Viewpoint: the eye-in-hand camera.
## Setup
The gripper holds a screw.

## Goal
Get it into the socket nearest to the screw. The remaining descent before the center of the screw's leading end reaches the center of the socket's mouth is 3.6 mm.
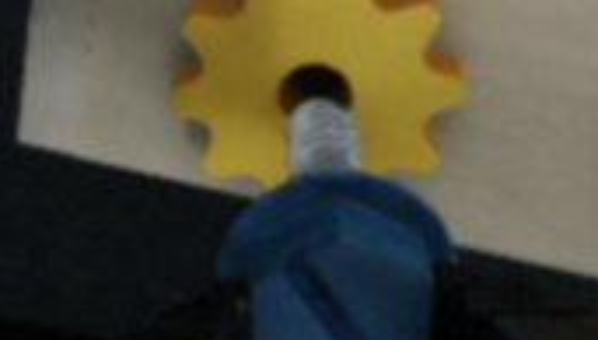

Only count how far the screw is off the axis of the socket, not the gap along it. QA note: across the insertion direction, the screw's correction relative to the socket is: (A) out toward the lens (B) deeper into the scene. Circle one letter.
A

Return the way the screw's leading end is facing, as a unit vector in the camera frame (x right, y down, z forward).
[-0.01, -0.53, 0.85]

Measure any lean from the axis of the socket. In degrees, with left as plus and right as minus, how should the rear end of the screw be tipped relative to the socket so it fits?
+5°

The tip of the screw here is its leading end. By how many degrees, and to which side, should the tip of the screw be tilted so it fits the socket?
5° to the right

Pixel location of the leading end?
(316, 125)

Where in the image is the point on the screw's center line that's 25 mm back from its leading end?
(323, 197)

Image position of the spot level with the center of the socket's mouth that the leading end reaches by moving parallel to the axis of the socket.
(317, 116)

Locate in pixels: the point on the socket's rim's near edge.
(317, 64)

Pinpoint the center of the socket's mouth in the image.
(315, 97)

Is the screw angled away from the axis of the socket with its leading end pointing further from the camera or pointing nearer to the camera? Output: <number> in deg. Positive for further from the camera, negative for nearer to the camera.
3

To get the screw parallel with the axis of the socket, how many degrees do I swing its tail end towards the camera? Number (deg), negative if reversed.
-3

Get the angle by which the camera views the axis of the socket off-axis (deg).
28

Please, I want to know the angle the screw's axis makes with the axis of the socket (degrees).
5
